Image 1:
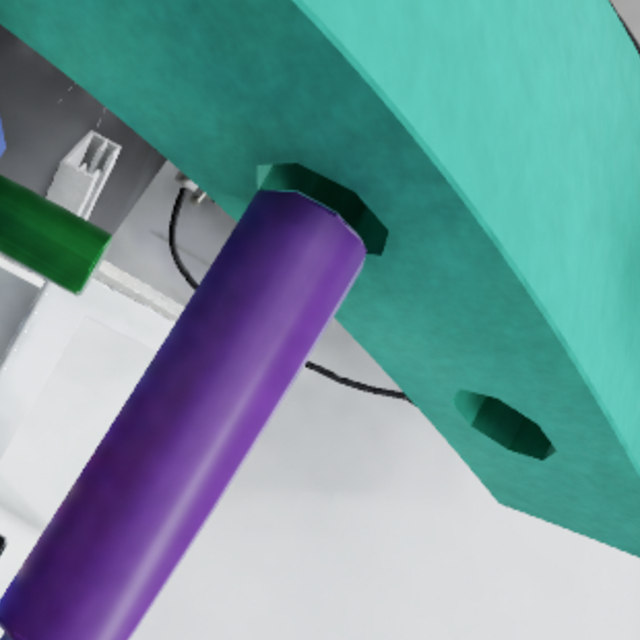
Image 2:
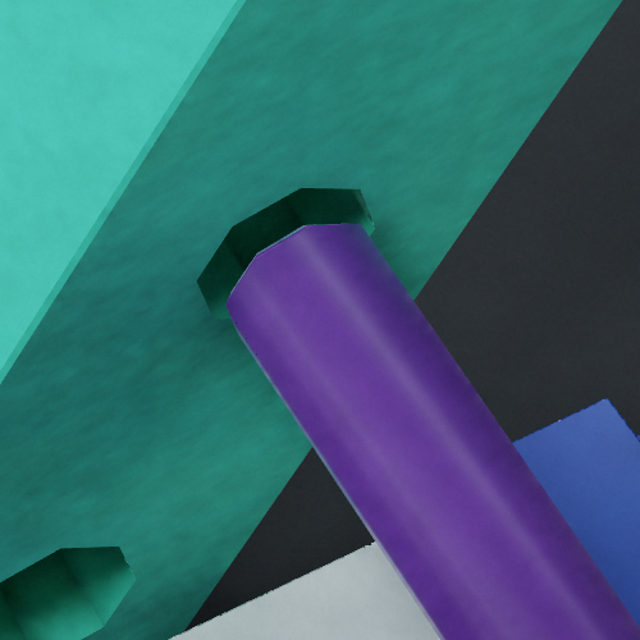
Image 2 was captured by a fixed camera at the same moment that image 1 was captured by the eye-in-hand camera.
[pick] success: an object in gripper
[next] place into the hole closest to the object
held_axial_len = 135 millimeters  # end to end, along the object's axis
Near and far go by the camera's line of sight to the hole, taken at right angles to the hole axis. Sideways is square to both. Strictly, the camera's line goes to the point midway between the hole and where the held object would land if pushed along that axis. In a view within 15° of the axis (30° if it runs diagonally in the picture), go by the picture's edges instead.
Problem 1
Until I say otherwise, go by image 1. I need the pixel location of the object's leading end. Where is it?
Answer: [315, 222]

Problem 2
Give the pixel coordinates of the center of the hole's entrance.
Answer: [321, 210]

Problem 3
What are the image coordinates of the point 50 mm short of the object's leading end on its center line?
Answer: [142, 501]

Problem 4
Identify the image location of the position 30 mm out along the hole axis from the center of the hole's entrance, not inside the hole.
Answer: [229, 373]

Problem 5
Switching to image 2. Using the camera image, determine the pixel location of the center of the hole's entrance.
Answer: [286, 254]

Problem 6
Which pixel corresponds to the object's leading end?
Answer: [292, 270]

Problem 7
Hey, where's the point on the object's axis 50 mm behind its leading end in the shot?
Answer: [515, 599]

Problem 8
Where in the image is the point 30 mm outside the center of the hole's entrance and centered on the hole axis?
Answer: [407, 447]

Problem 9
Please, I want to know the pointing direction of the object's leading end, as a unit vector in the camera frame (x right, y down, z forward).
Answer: [-0.46, -0.71, 0.54]

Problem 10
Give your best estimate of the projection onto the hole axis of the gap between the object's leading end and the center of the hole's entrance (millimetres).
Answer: 2 mm

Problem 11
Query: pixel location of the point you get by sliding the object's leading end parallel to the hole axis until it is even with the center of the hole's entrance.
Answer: [283, 254]

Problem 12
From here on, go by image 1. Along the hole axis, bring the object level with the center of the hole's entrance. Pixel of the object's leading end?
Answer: [322, 209]

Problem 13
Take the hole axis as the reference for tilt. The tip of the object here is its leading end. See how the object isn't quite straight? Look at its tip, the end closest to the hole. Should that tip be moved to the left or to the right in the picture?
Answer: Left

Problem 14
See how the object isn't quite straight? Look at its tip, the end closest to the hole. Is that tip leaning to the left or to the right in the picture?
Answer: Right

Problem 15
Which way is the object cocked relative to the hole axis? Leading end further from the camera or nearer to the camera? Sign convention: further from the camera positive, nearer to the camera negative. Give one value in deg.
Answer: -2

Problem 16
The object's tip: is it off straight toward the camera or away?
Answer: Toward, by 2°.

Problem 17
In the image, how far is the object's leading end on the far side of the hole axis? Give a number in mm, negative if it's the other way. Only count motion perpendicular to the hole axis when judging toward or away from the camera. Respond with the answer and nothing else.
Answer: 0
